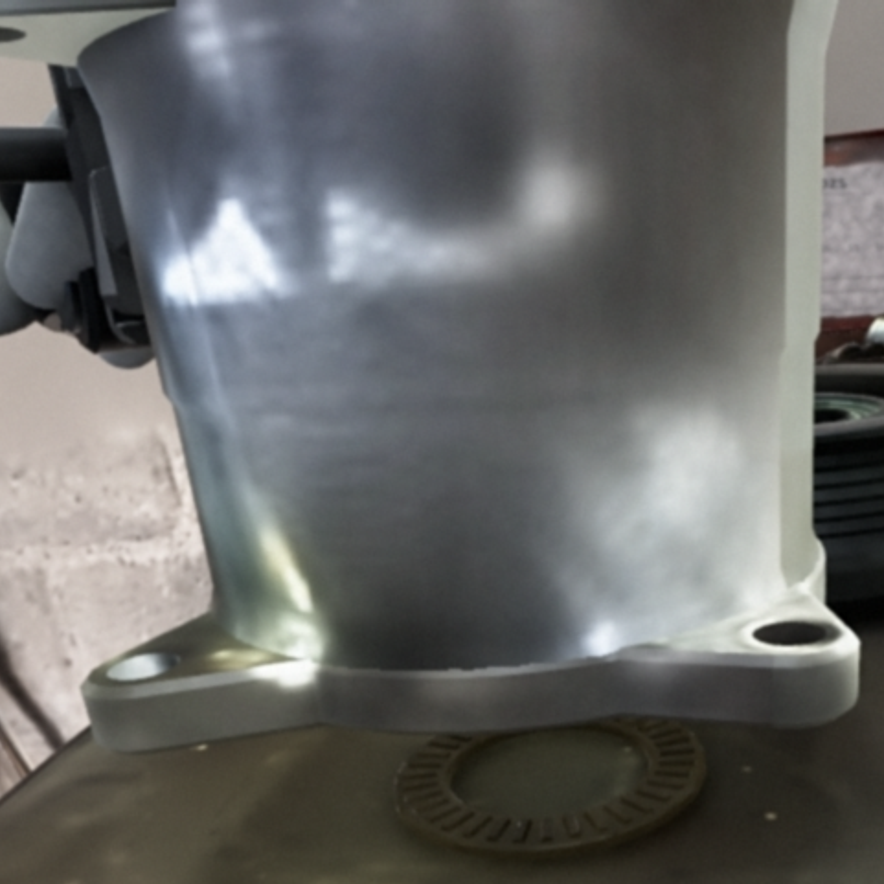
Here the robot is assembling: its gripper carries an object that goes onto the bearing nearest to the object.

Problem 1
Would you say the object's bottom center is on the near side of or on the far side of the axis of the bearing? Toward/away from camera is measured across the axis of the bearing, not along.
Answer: Far side
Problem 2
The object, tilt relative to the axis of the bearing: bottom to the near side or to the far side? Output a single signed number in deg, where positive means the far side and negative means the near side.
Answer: -1
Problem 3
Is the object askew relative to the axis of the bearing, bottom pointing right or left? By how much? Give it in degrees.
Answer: Left, 1°
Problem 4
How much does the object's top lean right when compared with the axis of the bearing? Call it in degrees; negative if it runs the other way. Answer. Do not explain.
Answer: 1
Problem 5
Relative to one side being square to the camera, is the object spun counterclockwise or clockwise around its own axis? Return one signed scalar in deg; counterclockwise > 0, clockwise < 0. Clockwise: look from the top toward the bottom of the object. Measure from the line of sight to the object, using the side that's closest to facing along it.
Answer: -12
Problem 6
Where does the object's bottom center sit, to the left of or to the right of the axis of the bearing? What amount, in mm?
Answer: Left, 2 mm
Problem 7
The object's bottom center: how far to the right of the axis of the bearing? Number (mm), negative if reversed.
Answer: -2
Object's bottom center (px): (519, 615)
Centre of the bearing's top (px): (548, 760)
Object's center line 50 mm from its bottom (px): (492, 355)
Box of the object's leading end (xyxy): [71, 522, 869, 760]
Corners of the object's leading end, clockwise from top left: (71, 760), (336, 544), (805, 522), (869, 749)
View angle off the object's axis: 72°
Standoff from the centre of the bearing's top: 32 mm
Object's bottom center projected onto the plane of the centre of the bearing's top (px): (537, 757)
